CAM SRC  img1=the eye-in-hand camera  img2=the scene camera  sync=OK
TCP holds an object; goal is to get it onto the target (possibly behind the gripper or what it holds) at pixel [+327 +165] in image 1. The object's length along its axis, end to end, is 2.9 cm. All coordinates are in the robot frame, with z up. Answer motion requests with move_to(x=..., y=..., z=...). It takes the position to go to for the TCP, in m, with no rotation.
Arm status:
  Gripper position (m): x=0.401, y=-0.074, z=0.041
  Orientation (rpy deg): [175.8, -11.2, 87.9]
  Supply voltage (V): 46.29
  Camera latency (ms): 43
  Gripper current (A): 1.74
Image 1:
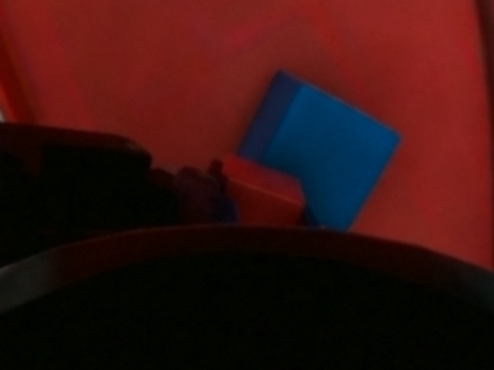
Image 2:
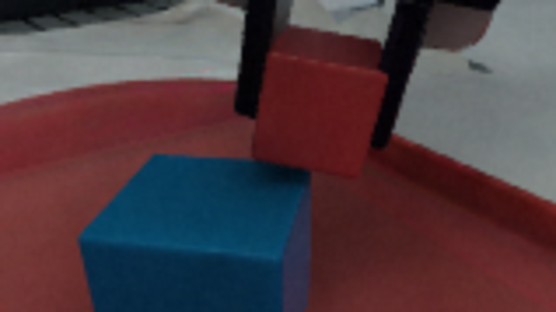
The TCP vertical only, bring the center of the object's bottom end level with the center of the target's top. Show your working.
Now at x=0.401, y=-0.074, z=0.041
Move by x=0.000, y=0.000, z=-0.005
x: 0.401 + 0.000 = 0.401
y: -0.074 + 0.000 = -0.074
z: 0.041 - 0.005 = 0.036
Answer: move_to(x=0.401, y=-0.074, z=0.036)
